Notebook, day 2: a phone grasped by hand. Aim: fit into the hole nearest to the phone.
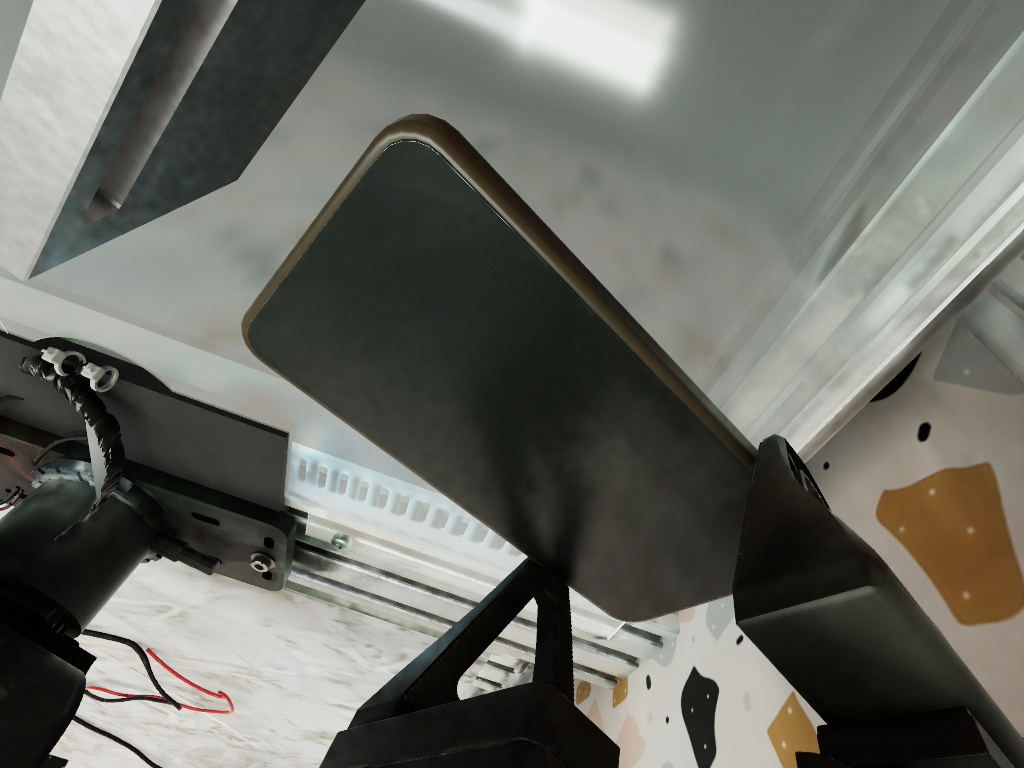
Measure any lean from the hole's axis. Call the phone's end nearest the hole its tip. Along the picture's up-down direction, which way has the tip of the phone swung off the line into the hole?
Downward

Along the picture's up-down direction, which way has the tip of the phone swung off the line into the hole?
Downward

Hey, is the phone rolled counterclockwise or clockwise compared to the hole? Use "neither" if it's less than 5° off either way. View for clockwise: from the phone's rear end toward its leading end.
neither

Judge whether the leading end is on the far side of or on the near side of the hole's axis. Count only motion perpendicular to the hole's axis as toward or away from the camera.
Far side

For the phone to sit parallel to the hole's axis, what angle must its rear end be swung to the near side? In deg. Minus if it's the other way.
-1

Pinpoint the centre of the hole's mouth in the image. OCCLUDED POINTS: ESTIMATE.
[171, 86]

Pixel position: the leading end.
[307, 230]

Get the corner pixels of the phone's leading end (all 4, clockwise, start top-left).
[388, 116], [404, 106], [252, 307], [232, 326]

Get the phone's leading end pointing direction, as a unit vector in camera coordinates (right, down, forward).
[-0.70, -0.62, -0.34]

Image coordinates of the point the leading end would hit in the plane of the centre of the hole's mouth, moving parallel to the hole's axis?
[173, 102]

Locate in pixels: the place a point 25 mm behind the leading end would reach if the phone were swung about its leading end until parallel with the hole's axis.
[393, 312]

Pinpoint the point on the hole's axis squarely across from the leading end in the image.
[311, 222]
